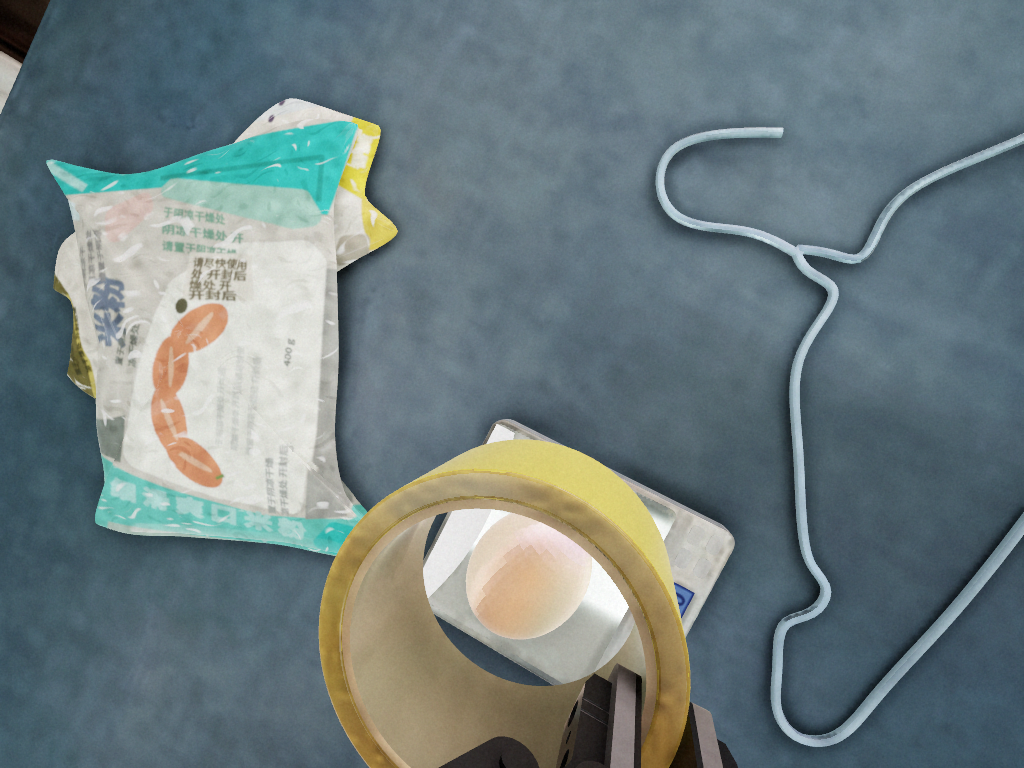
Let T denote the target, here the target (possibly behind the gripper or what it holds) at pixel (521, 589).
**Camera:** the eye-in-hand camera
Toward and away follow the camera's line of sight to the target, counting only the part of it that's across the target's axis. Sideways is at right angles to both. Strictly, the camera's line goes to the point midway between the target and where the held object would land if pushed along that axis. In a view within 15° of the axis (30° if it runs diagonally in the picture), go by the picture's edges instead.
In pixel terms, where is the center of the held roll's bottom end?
(526, 577)
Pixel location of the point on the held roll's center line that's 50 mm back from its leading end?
(490, 655)
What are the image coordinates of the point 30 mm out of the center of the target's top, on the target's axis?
(506, 623)
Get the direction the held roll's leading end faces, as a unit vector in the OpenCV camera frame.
[0.22, -0.05, 0.97]
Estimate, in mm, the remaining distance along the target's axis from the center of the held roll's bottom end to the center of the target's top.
10 mm
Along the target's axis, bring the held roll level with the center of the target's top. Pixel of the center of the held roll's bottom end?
(530, 568)
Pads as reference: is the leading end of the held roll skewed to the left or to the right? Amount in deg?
0 deg
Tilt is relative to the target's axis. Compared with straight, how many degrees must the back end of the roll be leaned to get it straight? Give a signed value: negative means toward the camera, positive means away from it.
-6°
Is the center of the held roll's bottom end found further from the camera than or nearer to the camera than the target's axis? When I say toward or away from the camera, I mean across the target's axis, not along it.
Nearer
